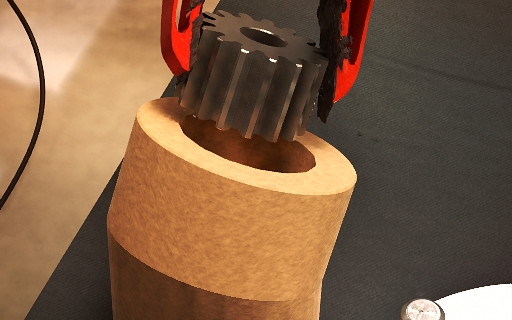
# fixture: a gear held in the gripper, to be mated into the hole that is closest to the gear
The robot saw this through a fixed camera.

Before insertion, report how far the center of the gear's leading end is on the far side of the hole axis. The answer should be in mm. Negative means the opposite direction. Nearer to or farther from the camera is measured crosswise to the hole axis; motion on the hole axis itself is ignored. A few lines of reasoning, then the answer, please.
Leading end at (238, 112), hole at (248, 142)
Gap along the axis ≈ 6.1 mm
Pushed straight in, it lands at (233, 130)
Its miss has a component of 6.6 px away from the camera
Scale that way ≈ 1.0 px/mm
Offset = 6.6 / 1.0 = 6.6 mm
=> 6.6
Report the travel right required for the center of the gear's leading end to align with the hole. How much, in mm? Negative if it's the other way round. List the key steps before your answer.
Leading end at (238, 112), hole at (248, 142)
Gap along the axis ≈ 6.1 mm
Pushed straight in, it lands at (233, 130)
Its miss has a component of 17.5 px left
Scale that way ≈ 3.23 px/mm
Offset = 17.5 / 3.23 = 5.4 mm
=> 5.4
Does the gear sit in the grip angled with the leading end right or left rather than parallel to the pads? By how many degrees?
0°
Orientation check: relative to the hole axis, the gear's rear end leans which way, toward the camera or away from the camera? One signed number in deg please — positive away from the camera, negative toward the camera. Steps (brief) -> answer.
If it were straight, the gear would be seen about 73° from end-on
It's seen about 72° from end-on
Its rear end leans 73 - 72 = 1° toward the camera, so its leading end points away from the camera
=> -1
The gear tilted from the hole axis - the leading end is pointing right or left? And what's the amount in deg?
left, 1°
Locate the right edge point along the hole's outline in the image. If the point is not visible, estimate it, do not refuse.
(316, 163)
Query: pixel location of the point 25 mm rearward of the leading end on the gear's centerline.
(263, 38)
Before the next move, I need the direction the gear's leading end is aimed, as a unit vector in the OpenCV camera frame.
[-0.30, 0.89, 0.34]
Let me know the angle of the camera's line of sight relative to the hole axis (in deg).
72°
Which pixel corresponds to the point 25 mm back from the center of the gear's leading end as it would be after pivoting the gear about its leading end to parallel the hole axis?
(262, 38)
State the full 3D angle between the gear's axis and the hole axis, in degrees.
1°
